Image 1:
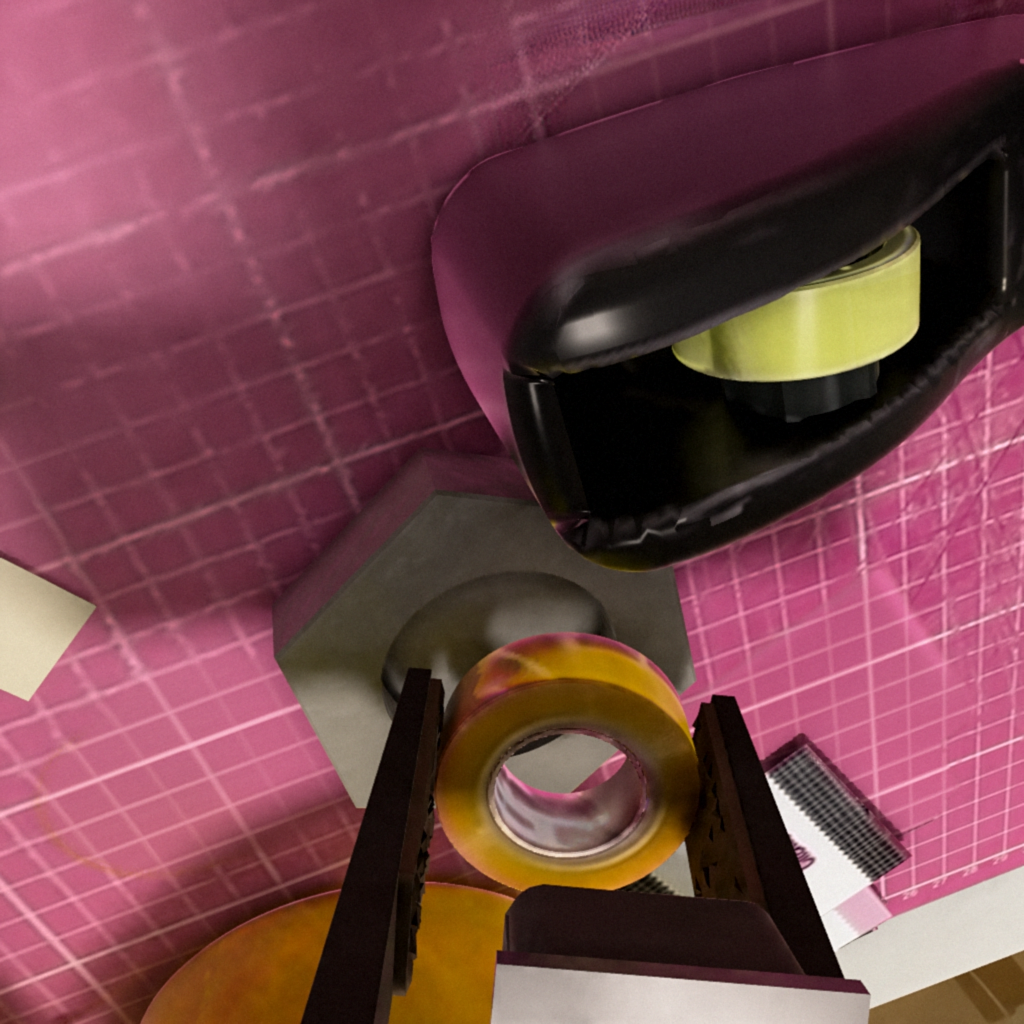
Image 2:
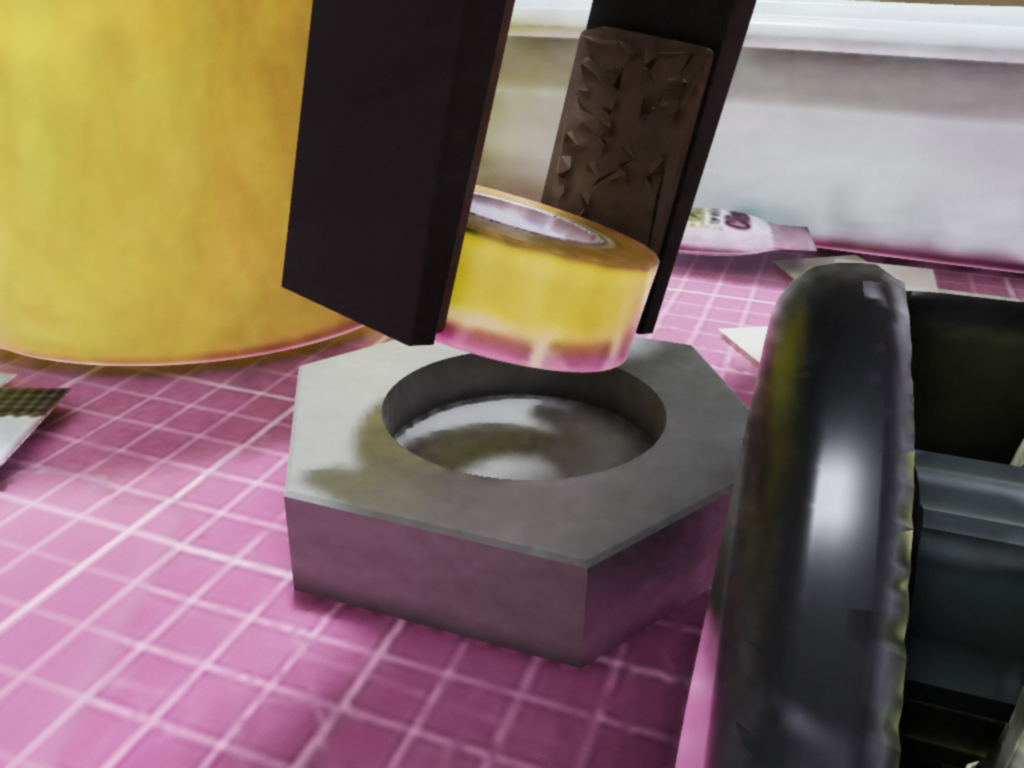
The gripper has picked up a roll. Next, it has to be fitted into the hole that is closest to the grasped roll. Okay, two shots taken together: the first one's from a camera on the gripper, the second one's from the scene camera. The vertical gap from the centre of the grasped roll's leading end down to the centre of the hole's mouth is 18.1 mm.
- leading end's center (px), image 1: [563, 738]
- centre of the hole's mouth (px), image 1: [501, 671]
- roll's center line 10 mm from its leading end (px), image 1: [566, 773]
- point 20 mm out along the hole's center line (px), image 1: [526, 743]
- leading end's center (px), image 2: [486, 313]
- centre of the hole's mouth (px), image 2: [523, 405]
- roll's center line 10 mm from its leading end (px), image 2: [504, 251]
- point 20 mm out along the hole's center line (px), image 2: [526, 292]
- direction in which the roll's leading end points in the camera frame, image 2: [-0.28, 0.91, 0.31]
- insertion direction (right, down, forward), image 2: [-0.02, 0.90, 0.43]
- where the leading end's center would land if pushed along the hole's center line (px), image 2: [486, 418]
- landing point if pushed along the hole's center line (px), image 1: [538, 674]
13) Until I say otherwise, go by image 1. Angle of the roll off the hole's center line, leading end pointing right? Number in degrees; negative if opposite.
11
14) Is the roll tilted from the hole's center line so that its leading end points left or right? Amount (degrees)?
11 degrees right
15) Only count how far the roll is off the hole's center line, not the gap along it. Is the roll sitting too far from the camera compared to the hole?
Yes
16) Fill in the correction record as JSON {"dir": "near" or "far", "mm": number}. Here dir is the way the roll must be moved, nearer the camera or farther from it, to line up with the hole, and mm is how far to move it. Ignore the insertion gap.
{"dir": "near", "mm": 4.3}
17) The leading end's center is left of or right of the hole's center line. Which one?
right
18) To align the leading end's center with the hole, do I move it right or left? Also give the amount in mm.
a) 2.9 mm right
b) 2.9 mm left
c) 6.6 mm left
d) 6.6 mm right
c
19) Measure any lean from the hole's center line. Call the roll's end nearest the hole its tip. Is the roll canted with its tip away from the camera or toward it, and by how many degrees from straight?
Tip away from the camera, 12°
